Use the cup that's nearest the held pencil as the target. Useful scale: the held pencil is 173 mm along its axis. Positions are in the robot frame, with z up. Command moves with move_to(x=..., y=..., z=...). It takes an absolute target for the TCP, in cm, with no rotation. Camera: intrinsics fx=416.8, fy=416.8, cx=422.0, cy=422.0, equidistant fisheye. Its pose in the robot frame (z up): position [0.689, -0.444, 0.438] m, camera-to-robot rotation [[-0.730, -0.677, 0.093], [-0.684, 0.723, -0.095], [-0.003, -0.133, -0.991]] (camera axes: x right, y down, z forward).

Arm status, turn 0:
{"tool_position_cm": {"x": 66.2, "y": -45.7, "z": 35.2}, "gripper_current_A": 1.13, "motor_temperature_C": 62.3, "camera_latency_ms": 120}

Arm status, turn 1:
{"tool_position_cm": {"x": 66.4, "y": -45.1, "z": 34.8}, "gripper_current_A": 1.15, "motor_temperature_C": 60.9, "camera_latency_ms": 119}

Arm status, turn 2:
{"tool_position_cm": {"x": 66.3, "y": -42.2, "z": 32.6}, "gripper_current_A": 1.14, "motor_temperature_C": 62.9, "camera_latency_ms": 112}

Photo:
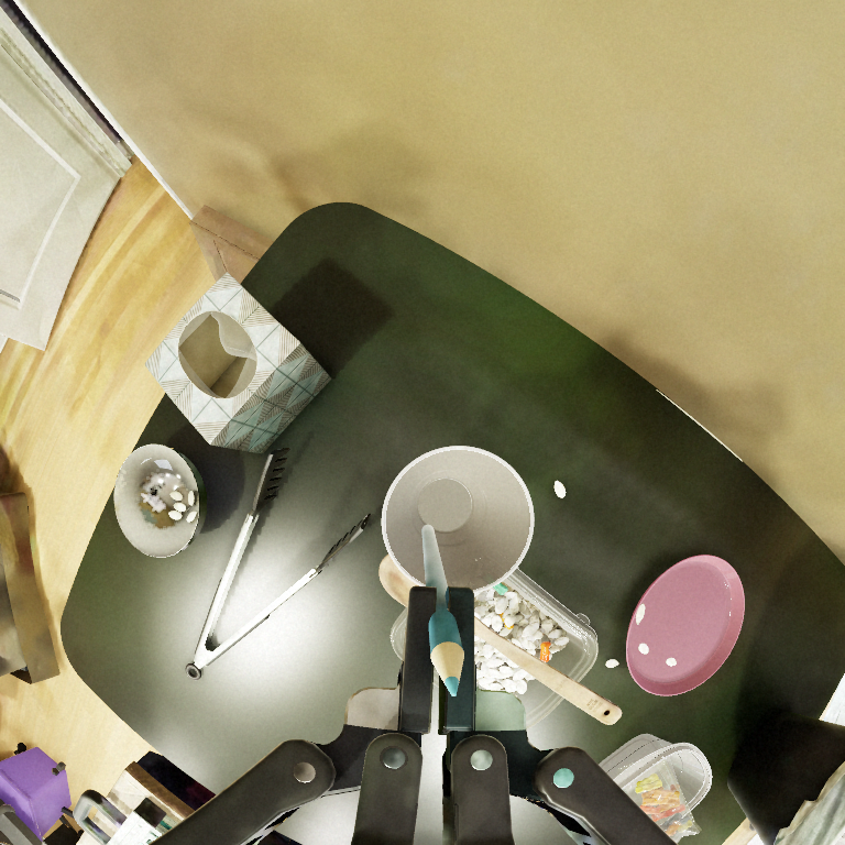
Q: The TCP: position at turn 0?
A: {"x": 66.2, "y": -45.7, "z": 35.2}
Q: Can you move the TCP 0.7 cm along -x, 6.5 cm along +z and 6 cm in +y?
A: move_to(x=65.6, y=-36.2, z=39.1)
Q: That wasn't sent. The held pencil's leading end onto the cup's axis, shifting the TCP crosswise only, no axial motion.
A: move_to(x=64.9, y=-43.7, z=32.6)
